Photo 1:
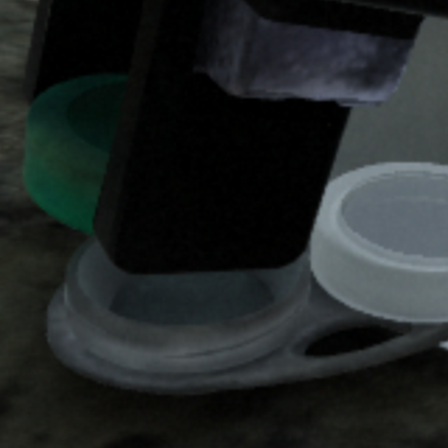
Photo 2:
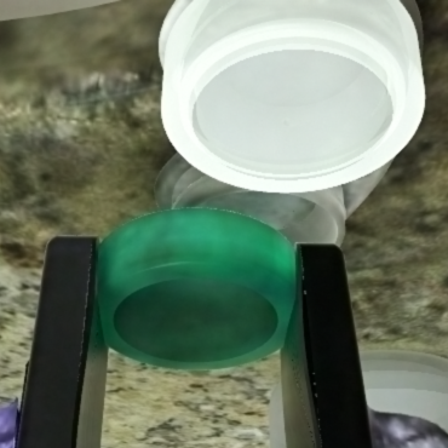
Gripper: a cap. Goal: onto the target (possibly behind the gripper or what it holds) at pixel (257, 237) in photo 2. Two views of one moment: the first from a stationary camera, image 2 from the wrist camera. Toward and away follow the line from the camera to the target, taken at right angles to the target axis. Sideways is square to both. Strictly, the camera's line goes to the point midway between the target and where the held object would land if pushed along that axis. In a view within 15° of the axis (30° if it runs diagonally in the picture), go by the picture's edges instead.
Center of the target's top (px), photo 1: (195, 264)
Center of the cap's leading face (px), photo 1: (173, 184)
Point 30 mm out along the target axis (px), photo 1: (194, 50)
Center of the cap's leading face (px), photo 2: (196, 271)
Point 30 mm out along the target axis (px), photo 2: (258, 426)
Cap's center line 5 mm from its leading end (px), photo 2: (195, 299)
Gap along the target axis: 6.5 mm
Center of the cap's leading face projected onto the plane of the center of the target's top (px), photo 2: (197, 234)
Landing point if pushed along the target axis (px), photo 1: (173, 225)

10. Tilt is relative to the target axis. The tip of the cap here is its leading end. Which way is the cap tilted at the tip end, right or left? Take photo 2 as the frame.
Left

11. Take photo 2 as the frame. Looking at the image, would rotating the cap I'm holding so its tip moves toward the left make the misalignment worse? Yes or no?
Yes

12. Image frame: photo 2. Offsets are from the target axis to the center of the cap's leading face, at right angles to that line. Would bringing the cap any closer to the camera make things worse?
Yes

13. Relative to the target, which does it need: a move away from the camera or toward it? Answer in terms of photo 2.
away

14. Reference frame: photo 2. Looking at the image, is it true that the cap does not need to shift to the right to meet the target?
No

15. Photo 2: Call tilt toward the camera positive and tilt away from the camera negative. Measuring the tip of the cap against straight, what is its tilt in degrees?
-6°

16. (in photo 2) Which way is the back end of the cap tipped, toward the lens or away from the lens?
Toward the lens

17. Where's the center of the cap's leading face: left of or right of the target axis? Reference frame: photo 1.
Left

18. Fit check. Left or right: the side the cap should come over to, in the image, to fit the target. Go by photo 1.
Right
